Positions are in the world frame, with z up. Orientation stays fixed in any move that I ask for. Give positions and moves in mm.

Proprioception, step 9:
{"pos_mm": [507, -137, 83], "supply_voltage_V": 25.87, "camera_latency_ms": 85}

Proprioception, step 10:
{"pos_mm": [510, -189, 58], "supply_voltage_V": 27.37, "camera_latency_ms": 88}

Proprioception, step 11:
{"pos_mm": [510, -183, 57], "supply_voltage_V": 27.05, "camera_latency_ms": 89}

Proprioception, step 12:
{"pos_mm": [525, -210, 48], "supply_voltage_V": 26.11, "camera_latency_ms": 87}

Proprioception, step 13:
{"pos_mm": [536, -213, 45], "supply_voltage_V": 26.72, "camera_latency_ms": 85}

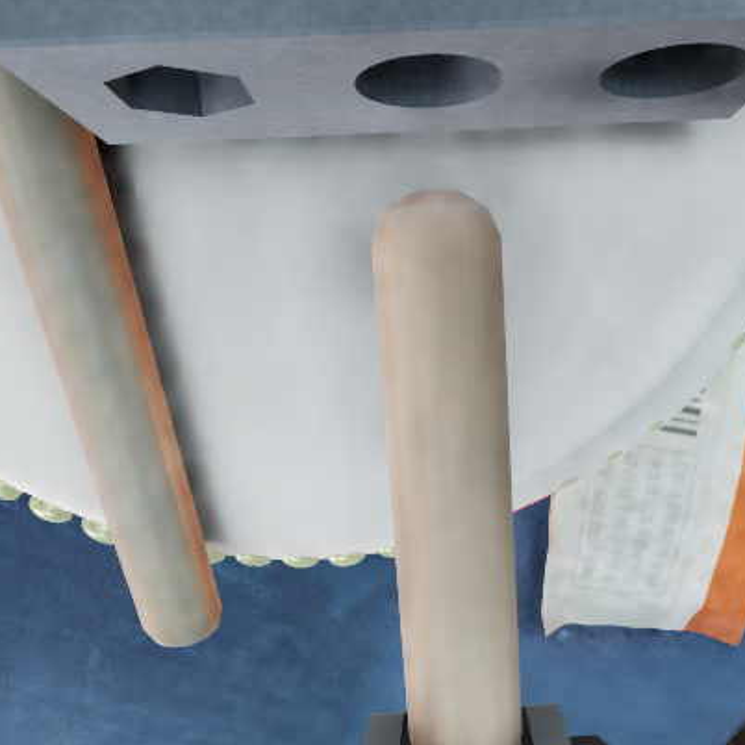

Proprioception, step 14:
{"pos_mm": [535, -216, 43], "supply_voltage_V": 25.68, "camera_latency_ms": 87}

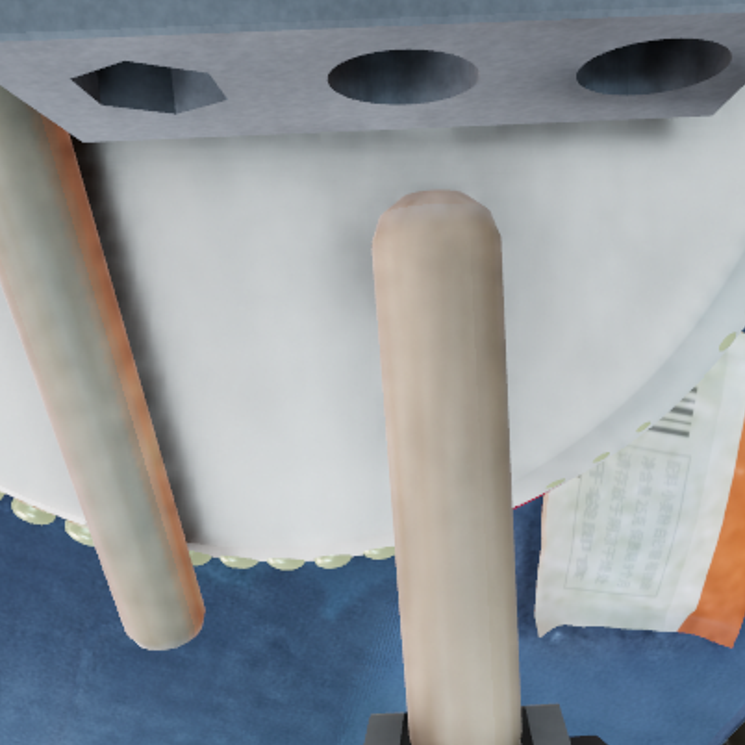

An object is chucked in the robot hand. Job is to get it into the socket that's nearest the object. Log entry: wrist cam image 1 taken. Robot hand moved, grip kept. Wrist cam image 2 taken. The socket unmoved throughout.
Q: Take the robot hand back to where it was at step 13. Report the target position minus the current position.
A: [1, 3, 2]
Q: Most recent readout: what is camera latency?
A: 87 ms
